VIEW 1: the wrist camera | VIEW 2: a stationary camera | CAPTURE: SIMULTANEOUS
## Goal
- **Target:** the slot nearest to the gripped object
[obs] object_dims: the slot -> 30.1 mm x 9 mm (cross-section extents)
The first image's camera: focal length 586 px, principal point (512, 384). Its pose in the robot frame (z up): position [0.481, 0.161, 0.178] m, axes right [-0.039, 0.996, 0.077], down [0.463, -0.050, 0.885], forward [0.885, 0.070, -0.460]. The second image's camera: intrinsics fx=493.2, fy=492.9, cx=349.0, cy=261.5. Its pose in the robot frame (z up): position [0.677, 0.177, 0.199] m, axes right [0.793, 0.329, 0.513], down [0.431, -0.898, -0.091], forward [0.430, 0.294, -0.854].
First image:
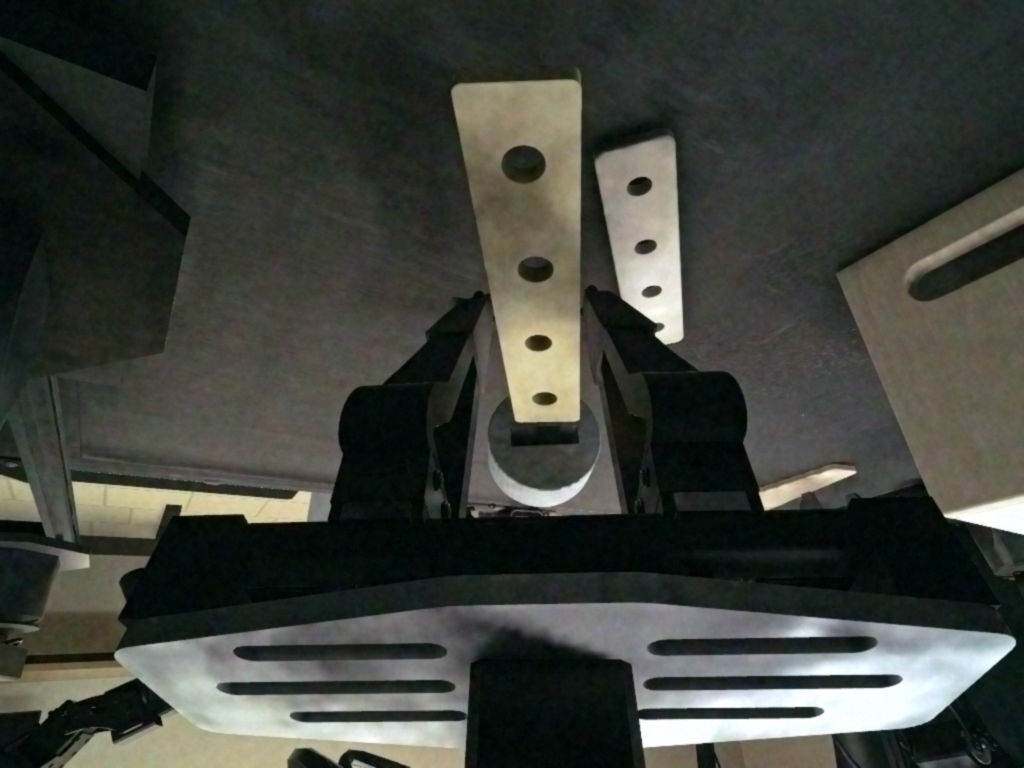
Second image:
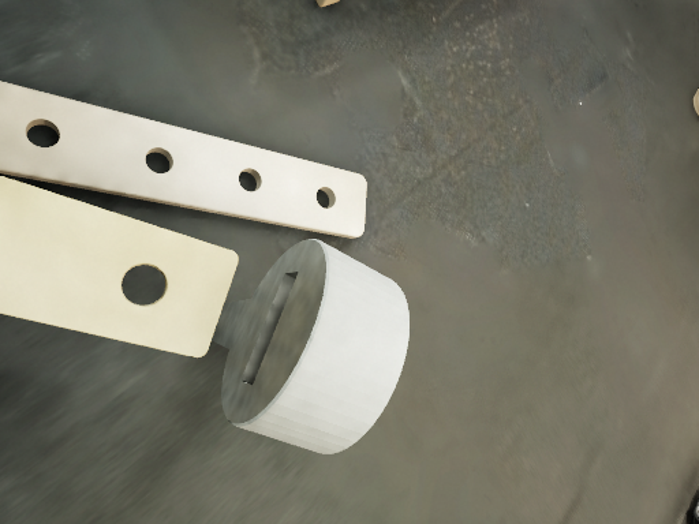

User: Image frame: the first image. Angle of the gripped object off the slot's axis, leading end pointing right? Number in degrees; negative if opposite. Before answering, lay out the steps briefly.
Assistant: Leading end at (547, 416)
50 mm back along its center line: (542, 346)
If it were straight, that would be at (560, 357)
The difference has a component of 20.8 px left
At about 2.82 px/mm, that's 20.8 / 2.82 = 7.4 mm
Its back end leans asin(7.4 / 50) = 9° that way, so its leading end points right
=> 9

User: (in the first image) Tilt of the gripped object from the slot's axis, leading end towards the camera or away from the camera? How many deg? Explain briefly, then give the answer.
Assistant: Leading end at (547, 416)
50 mm back along its center line: (542, 346)
If it were straight, that would be at (560, 357)
The difference has a component of 7.9 px away from the camera
At about 2.41 px/mm, that's 7.9 / 2.41 = 3.3 mm
Its back end leans asin(3.3 / 50) = 4° that way, so its leading end points towards the camera
=> 4 degrees towards

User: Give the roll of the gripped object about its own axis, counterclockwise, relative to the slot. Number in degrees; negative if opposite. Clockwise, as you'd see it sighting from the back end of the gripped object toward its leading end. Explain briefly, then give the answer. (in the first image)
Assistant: Across its leading end, its midline runs from (516, 417) to (578, 415)
Matched to the slot, that would run from (516, 419) to (578, 413)
So it's rolled about 4° clockwise
=> -4

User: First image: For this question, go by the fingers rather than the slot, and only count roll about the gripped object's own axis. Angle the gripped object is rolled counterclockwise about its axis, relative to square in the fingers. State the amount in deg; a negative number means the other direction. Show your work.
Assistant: Across its leading end, its midline runs from (516, 417) to (578, 415)
Square in the fingers, that would run from (516, 417) to (578, 414)
So it's rolled about 2° clockwise
=> -2

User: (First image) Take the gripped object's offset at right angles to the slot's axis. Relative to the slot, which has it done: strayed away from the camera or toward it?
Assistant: away
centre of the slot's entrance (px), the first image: (544, 435)
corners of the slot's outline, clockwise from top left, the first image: (510, 427), (577, 424), (579, 443), (511, 446)
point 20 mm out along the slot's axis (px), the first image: (548, 416)
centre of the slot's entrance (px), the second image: (269, 325)
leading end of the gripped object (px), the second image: (222, 304)
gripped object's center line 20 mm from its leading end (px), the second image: (140, 281)
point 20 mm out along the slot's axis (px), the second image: (197, 294)
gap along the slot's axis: 12.3 mm
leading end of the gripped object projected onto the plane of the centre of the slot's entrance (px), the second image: (265, 323)
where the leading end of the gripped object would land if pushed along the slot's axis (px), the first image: (545, 427)

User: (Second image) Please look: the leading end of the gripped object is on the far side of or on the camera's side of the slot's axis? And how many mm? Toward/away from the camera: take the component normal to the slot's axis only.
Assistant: 3.9 mm to the far side

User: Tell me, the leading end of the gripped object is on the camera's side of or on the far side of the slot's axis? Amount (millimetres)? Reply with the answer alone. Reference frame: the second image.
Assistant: 3.9 mm to the far side

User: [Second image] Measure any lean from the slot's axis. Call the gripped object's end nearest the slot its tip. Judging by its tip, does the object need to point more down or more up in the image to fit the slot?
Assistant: down

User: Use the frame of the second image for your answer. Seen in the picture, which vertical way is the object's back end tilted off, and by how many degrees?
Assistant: Down, 8°
